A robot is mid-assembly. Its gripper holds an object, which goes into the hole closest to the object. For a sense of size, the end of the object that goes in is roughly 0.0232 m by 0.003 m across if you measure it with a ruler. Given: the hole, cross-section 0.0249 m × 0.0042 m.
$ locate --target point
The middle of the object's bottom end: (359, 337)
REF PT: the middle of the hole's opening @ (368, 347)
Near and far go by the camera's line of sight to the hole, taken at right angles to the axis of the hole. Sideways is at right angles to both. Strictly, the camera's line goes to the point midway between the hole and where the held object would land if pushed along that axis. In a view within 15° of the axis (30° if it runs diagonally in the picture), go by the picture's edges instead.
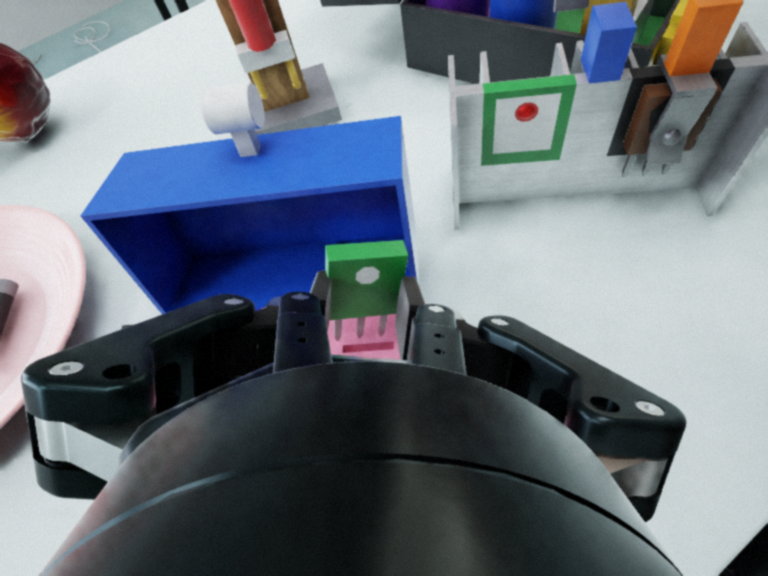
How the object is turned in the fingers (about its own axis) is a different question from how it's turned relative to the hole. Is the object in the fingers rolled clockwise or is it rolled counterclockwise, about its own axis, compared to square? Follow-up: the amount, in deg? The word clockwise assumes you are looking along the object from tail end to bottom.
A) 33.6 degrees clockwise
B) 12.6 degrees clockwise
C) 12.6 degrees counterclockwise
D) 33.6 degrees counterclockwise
C
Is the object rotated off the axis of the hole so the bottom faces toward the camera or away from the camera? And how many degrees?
5.4 degrees toward
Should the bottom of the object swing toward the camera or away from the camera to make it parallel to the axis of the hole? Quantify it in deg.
5.4 degrees away
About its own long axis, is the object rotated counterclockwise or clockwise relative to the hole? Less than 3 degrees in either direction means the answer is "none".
counterclockwise
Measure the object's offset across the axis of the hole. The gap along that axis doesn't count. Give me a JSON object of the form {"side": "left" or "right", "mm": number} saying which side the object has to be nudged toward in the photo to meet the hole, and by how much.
{"side": "right", "mm": 2.0}
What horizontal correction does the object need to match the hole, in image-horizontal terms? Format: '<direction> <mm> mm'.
right 2.0 mm
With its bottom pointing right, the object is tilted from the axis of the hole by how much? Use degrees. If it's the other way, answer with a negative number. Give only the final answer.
-17.1
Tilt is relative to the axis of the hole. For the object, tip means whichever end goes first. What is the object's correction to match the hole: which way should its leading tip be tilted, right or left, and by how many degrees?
Right, 17.1 degrees
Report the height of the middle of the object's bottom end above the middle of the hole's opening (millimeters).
11.0
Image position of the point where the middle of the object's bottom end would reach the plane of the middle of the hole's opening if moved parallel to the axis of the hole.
(363, 347)
